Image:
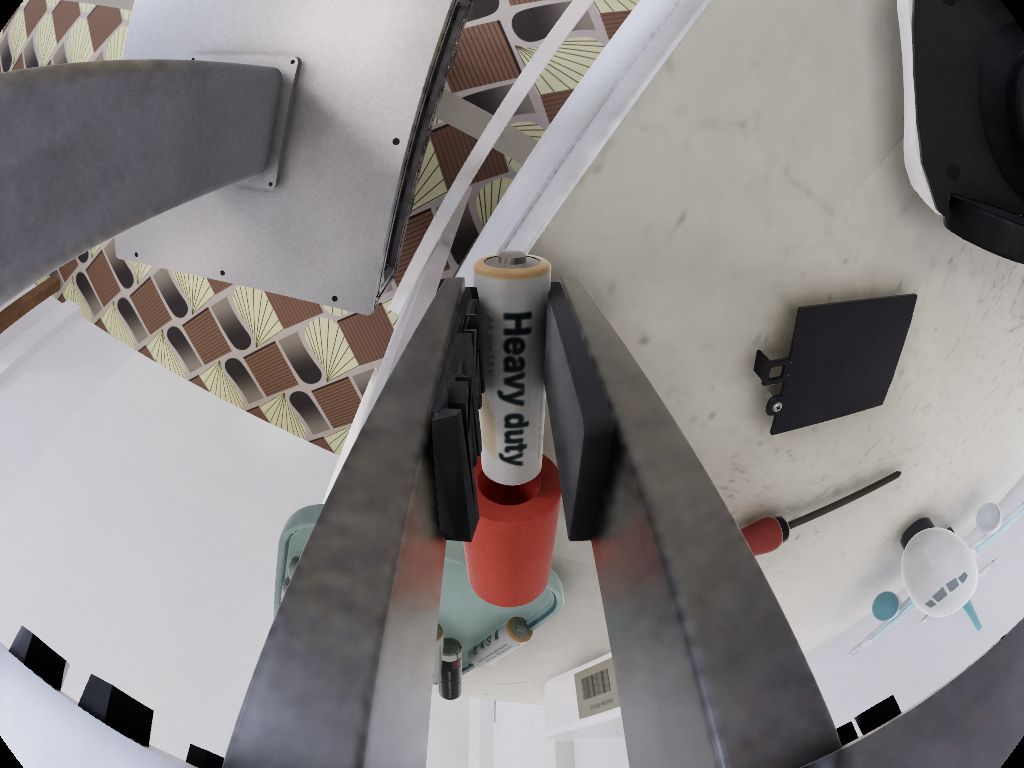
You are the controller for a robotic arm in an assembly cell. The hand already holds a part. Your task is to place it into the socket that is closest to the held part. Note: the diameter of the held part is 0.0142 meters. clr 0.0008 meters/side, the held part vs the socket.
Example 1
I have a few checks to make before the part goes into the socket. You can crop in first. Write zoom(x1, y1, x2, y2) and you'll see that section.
zoom(380, 320, 680, 620)
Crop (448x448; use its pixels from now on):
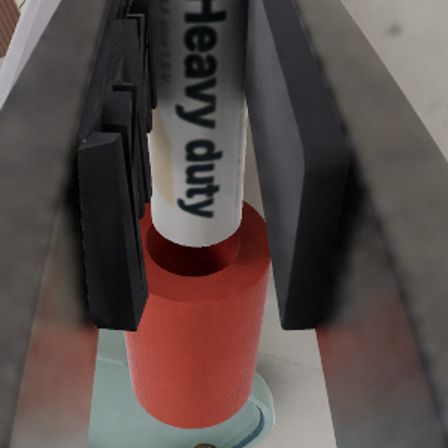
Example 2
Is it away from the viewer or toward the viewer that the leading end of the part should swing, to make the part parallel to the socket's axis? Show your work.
If it were straight, the part would be seen about 44° from end-on
It's seen about 48° from end-on
Its back end leans 48 - 44 = 4° away from the viewer, so its leading end points toward the viewer
=> Away
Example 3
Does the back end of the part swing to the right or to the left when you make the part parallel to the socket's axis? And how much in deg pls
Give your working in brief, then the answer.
Leading end at (196, 219)
30 mm back along its center line: (197, 50)
If it were straight, that would be at (198, 58)
The difference has a component of 1.8 px to the left
At about 7.58 px/mm, that's 1.8 / 7.58 = 0.2 mm
Its back end leans asin(0.2 / 30) = 0° that way
=> 0 deg
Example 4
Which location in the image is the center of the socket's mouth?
(193, 240)
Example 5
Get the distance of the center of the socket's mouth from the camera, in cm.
10.6 cm
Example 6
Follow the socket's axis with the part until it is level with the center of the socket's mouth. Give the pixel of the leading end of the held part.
(196, 240)
